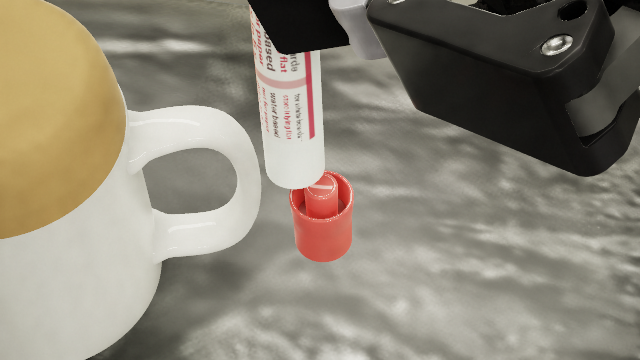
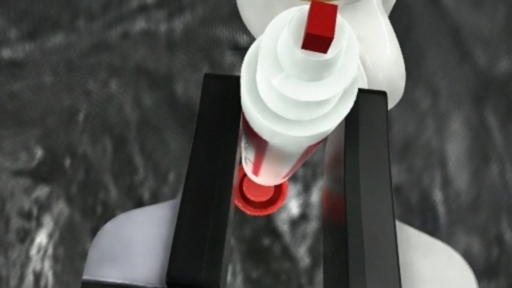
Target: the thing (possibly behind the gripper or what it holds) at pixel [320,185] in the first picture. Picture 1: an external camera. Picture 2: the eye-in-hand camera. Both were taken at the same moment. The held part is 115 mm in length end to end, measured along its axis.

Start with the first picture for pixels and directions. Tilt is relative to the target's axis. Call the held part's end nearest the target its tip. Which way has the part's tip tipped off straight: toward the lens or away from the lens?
Toward the lens, by 5°.

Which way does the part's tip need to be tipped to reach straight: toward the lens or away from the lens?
Away from the lens, by 5°.

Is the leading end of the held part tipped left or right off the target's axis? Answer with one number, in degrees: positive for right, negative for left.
0

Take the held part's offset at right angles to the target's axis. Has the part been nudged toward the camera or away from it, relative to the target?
Away from it
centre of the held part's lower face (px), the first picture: (295, 168)
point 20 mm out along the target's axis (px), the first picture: (318, 142)
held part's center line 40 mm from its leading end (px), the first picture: (287, 66)
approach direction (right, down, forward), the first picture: [0.03, 0.60, 0.80]
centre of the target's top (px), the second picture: (258, 185)
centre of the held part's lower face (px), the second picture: (269, 158)
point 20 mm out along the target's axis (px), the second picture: (253, 182)
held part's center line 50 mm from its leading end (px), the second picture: (279, 130)
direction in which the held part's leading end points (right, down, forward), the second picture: [-0.02, 0.15, 0.99]
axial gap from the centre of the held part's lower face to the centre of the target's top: 1.3 mm
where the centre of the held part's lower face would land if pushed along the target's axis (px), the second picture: (269, 159)
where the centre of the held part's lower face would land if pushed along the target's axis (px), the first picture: (295, 171)

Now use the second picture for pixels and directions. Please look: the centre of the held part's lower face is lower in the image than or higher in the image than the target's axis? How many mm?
higher, 8.3 mm

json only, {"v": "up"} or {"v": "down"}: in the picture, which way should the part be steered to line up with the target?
{"v": "down"}
